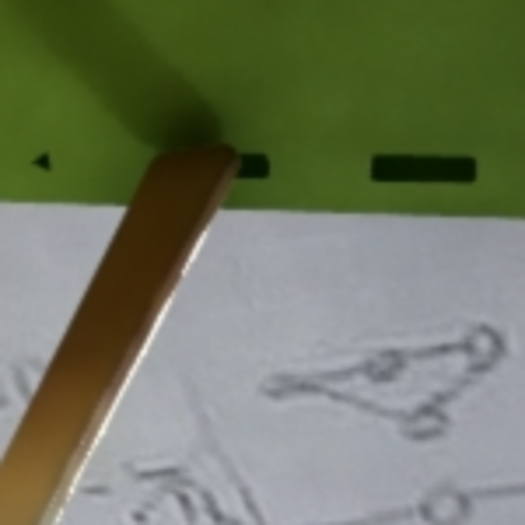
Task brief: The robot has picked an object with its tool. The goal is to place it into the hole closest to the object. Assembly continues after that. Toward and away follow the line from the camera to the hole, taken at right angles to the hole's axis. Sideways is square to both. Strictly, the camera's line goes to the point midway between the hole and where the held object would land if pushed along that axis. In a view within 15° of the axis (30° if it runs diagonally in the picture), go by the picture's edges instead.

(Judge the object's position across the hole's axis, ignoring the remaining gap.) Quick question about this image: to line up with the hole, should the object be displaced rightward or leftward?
It should be displaced rightward.
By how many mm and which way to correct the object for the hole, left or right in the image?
3.1 mm right
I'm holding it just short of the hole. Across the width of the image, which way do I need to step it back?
To the right.
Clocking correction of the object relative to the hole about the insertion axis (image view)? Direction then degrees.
CW 10 deg
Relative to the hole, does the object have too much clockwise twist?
No.
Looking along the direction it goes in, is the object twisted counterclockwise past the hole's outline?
Yes.
